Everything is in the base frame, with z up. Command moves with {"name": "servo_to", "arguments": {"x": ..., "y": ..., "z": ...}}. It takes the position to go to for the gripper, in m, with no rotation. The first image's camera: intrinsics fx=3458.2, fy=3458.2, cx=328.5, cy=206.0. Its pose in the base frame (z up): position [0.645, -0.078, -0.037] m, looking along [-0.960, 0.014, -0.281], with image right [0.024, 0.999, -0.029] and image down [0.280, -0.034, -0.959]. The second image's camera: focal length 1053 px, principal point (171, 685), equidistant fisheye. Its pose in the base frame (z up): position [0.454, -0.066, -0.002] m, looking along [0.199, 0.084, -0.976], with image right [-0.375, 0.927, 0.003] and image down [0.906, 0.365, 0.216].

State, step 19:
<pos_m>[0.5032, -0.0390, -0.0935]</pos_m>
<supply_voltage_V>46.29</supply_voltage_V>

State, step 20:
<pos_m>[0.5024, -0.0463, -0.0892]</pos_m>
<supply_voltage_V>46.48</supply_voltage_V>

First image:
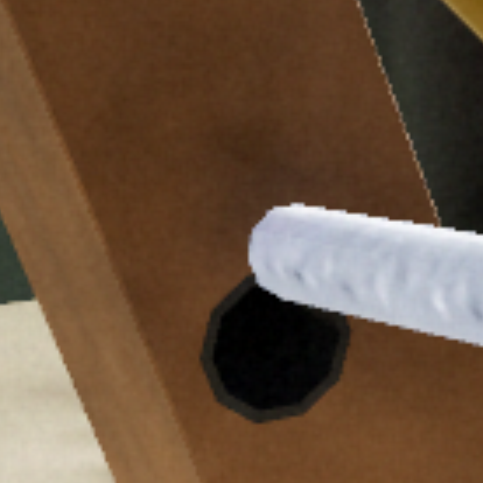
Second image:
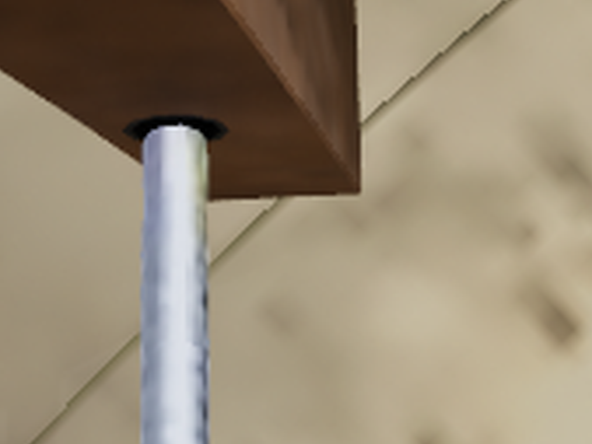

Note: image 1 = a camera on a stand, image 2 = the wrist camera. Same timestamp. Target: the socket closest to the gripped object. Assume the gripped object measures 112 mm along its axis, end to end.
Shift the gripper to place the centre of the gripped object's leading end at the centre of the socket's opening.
{"name": "servo_to", "arguments": {"x": 0.4994, "y": -0.0473, "z": -0.0968}}
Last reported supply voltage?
46.48 V
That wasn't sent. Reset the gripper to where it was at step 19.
{"name": "servo_to", "arguments": {"x": 0.5032, "y": -0.0390, "z": -0.0935}}
